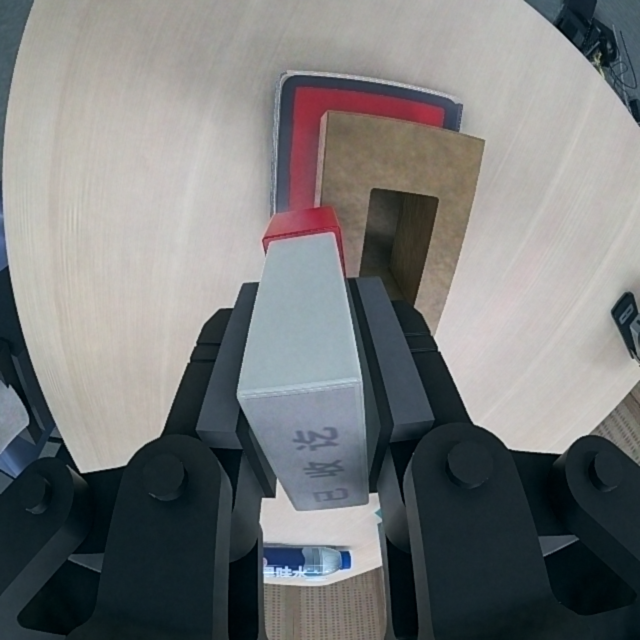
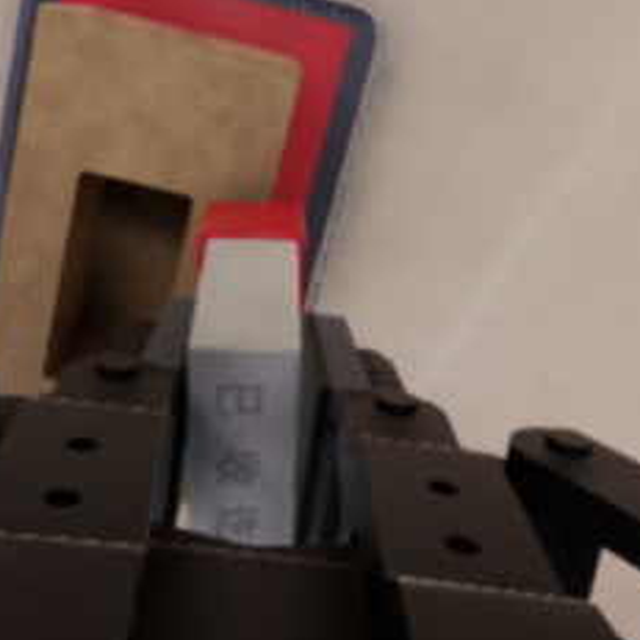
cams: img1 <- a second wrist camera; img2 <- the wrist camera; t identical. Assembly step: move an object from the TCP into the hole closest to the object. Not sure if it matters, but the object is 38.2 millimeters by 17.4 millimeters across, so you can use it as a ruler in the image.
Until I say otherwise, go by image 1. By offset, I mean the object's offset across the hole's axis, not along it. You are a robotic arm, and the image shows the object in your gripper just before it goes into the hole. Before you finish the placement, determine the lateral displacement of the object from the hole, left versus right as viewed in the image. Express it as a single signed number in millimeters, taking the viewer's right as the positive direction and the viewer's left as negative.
-25.7 mm
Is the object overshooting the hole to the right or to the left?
left
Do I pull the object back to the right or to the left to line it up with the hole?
right
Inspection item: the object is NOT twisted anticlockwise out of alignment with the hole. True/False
False
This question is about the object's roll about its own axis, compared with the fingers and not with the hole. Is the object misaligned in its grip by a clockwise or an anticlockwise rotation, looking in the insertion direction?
Anticlockwise
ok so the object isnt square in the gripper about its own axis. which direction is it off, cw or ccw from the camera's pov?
ccw
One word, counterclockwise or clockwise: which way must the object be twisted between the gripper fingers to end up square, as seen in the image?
clockwise
